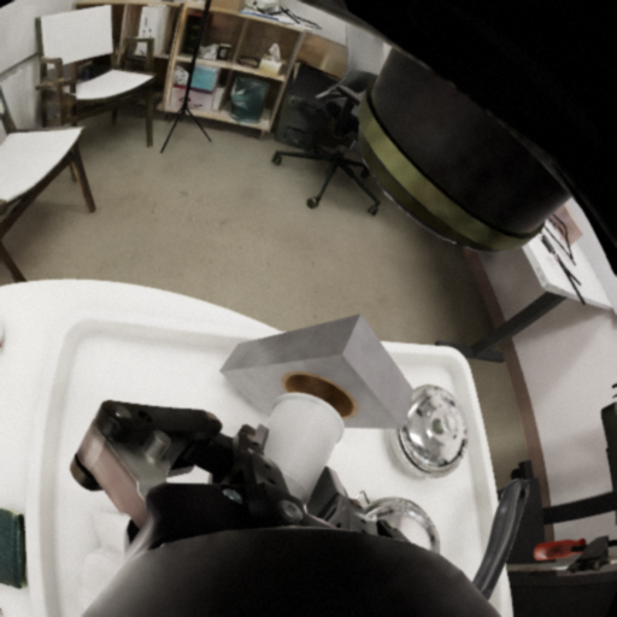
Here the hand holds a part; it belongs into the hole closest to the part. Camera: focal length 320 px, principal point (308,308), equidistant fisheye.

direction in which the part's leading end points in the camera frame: [0.34, -0.44, 0.83]

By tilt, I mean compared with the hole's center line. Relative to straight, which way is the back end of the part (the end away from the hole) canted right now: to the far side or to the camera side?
Camera side

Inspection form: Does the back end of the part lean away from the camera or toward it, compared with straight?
The back end leans 17° toward the camera.
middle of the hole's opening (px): (318,397)
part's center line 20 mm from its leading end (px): (295,444)
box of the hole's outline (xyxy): [285, 374, 353, 417]
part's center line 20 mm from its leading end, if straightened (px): (293,448)
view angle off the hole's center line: 64°

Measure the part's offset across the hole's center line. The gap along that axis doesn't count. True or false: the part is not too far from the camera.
True

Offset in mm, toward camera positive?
2.9 mm
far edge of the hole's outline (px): (312,410)
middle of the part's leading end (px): (307,420)
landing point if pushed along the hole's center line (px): (319,395)
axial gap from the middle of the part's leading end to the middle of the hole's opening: 19.1 mm
